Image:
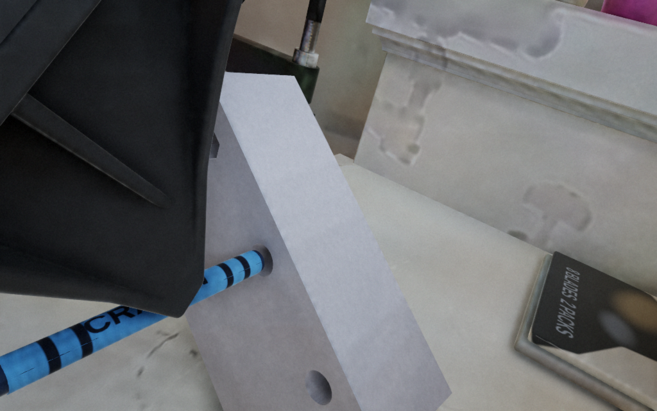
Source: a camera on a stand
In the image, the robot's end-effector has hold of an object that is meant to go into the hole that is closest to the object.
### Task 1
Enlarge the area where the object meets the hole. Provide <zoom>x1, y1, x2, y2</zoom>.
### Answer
<zoom>160, 220, 290, 350</zoom>
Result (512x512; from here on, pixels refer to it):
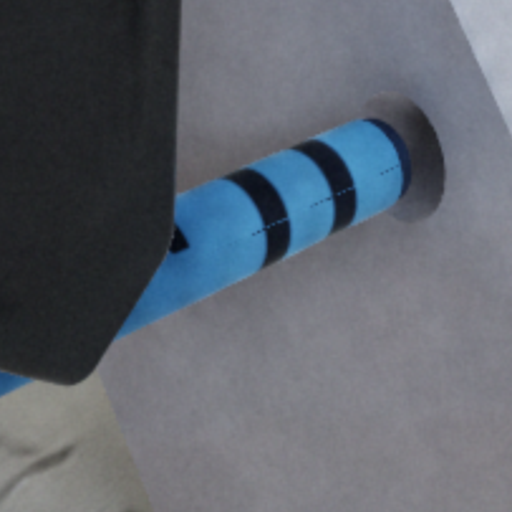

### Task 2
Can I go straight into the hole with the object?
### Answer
Not yet. Tilt the object's tail end 4 degrees toward the top of the picture and 2 degrees to the far side, pivoting on its leading end. Then push it straight in.
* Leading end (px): (383, 158)
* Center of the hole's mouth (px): (398, 157)
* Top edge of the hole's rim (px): (377, 92)
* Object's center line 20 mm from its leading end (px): (194, 244)
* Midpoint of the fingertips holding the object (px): (79, 269)
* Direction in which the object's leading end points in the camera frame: [0.59, -0.23, 0.77]
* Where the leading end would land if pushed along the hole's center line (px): (400, 152)
